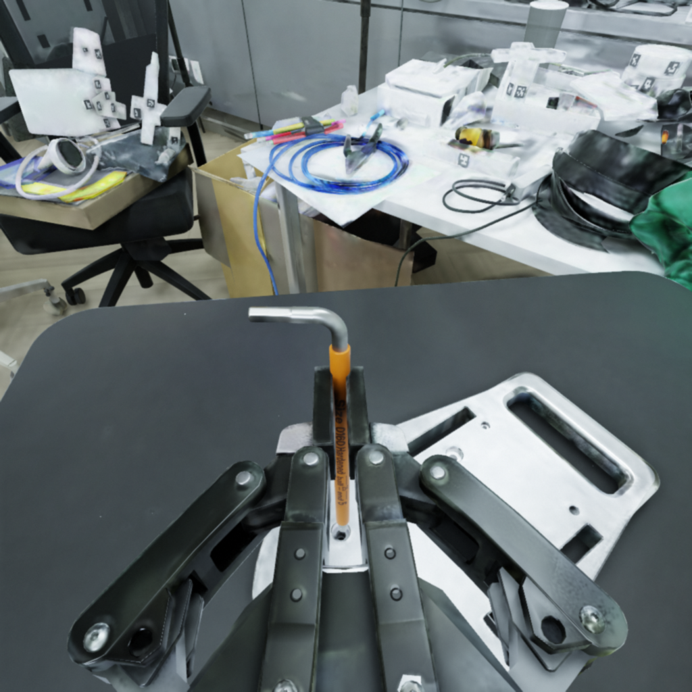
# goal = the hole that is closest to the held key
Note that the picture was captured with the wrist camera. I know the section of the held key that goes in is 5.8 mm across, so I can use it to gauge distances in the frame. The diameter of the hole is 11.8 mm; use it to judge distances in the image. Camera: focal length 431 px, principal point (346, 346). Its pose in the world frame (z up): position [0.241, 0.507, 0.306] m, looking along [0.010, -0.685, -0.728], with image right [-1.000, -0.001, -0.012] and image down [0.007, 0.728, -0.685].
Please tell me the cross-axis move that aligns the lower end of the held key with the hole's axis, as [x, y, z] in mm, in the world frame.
[2.0, -9.8, 0.0]

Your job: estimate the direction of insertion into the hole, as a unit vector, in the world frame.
[0.00, 0.00, -1.00]

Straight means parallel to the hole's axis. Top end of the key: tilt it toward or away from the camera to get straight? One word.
toward

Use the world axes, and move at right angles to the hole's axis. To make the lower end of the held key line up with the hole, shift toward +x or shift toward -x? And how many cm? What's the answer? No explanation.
0.2 cm +x

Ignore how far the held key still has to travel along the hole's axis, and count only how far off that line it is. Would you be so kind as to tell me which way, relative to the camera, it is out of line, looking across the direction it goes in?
Toward the camera

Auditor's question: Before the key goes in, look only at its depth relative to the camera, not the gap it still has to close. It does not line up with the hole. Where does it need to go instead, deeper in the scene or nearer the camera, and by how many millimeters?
Deeper in the scene, 10 mm

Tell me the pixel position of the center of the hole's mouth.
(340, 531)

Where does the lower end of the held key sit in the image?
(342, 528)

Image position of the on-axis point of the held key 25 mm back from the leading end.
(342, 507)

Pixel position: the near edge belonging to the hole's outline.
(341, 541)

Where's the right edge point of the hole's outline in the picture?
(349, 530)

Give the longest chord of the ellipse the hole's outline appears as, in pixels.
19

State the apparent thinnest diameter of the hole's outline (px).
18

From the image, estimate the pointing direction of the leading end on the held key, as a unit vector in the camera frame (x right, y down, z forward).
[0.01, 0.75, 0.66]

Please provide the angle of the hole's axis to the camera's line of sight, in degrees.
20.0

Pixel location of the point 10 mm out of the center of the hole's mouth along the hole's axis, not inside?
(340, 525)

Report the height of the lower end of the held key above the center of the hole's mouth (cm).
3.1

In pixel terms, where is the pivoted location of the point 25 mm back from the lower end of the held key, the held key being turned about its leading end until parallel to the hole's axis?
(342, 511)

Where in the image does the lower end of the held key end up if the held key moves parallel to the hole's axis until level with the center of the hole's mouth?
(343, 547)
